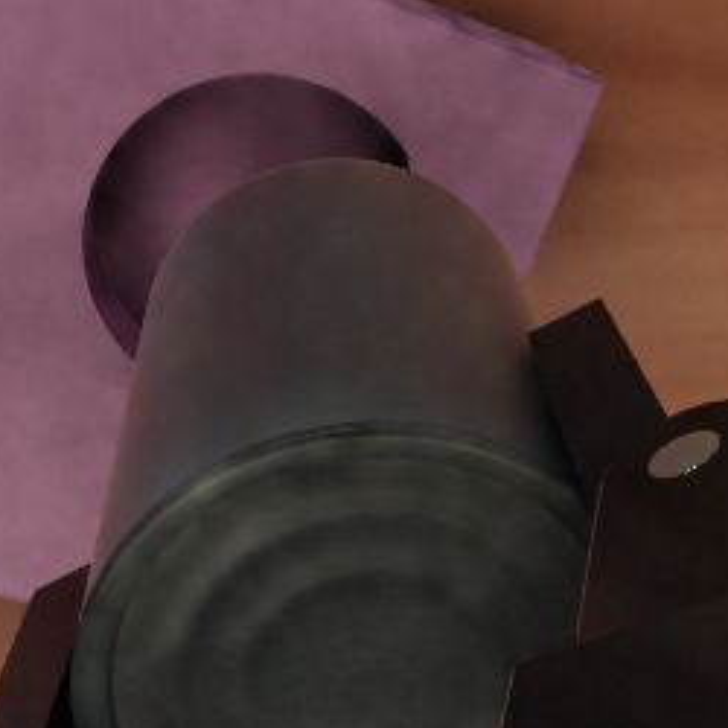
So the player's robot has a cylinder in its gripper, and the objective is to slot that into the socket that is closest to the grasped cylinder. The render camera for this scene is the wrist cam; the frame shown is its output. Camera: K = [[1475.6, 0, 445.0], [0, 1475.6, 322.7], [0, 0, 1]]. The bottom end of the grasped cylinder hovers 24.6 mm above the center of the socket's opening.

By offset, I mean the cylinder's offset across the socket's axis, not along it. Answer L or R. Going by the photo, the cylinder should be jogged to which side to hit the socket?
L

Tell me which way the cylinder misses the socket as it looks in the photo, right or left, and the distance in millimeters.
Right, 7.1 millimeters

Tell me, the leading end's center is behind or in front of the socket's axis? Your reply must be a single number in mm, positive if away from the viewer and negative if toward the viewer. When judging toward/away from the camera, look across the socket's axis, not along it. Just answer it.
+5.7

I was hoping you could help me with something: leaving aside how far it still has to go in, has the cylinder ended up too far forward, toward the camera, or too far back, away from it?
back

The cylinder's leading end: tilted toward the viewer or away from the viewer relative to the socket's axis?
toward

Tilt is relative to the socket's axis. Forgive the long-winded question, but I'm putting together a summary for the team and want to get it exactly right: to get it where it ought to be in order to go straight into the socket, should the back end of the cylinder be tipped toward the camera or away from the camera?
Toward

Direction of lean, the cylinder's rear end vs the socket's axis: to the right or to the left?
left
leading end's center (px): [338, 339]
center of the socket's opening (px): [260, 248]
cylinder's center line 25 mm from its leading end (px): [348, 444]
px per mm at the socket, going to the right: 8.0
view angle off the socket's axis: 14.3°
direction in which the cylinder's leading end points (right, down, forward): [-0.11, -0.39, 0.91]
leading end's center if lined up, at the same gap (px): [266, 302]
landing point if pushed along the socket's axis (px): [323, 281]
